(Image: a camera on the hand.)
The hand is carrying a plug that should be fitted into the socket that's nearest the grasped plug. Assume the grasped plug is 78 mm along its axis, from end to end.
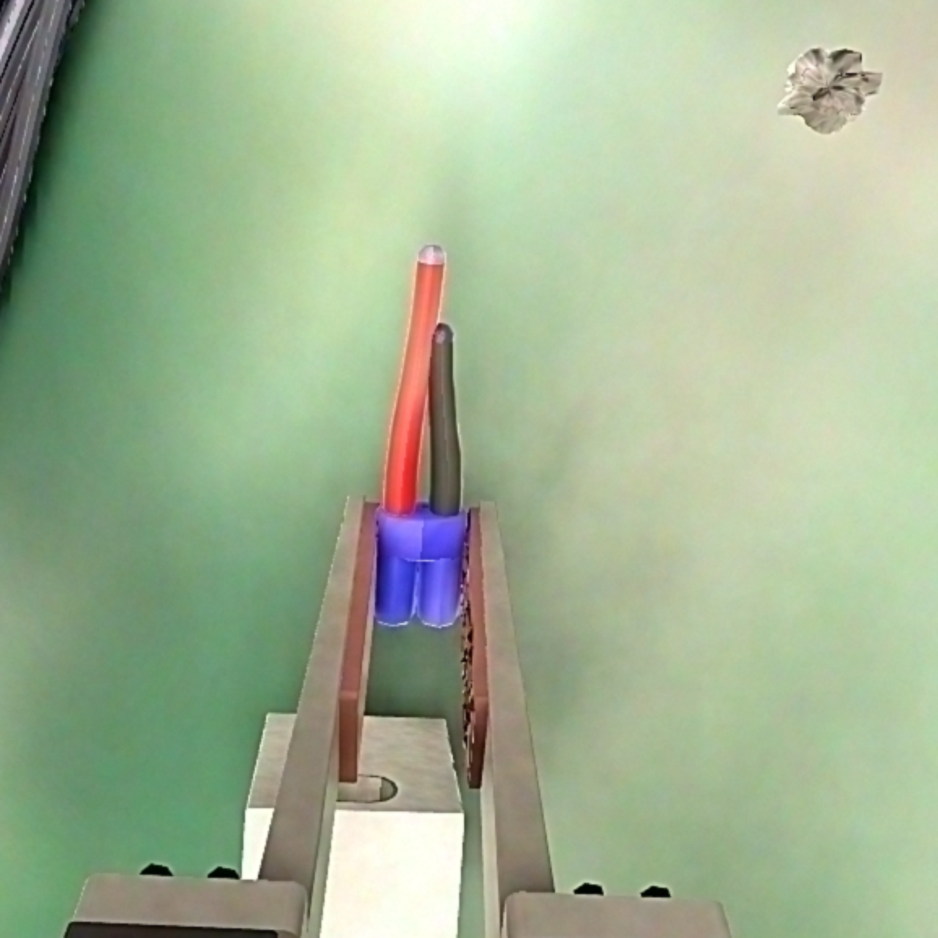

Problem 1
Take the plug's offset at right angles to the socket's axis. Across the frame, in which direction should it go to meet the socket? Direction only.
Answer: left
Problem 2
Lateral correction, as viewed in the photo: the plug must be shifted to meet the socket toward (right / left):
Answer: Left
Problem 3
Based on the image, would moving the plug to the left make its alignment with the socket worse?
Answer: No
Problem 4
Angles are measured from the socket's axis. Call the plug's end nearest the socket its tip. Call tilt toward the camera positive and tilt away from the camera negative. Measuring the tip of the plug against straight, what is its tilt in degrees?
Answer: -15.5°
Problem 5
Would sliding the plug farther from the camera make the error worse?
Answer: Yes
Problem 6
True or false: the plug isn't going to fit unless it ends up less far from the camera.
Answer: True
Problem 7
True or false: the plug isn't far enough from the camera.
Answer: False
